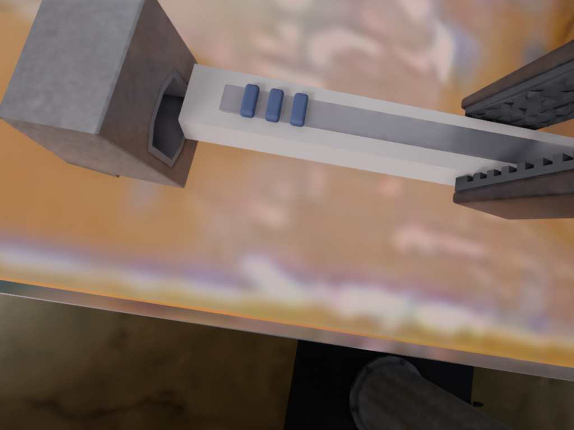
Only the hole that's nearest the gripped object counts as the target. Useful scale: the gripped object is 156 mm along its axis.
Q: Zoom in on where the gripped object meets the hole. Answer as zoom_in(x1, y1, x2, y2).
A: zoom_in(120, 0, 450, 330)
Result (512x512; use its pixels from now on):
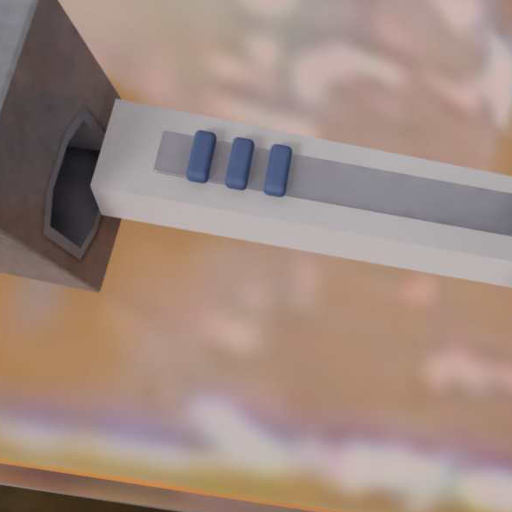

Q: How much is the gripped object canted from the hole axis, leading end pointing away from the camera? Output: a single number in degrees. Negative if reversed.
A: -12

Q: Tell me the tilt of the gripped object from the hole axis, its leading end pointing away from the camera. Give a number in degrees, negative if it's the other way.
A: -12

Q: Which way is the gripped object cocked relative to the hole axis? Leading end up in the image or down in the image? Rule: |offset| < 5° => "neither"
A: neither

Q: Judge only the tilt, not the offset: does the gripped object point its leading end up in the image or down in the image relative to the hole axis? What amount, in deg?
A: Up, 1°

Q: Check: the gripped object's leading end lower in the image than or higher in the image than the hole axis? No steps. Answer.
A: Higher

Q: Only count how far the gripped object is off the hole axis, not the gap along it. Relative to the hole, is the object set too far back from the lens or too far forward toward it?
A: Too far back from the lens, 1.8 mm.

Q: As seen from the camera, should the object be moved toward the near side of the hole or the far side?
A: near

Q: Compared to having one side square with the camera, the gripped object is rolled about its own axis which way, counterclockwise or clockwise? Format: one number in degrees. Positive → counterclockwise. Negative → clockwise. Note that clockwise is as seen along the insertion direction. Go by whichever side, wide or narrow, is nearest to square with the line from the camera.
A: -33
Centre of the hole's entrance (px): [82, 186]
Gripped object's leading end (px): [108, 157]
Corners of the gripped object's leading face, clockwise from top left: [115, 98], [124, 133], [101, 214], [90, 186]
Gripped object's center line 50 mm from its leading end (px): [367, 204]
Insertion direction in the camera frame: [-0.96, -0.20, 0.19]
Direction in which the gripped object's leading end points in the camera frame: [-0.99, -0.17, -0.02]
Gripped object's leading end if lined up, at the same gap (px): [101, 189]
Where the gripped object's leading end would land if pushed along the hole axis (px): [89, 154]
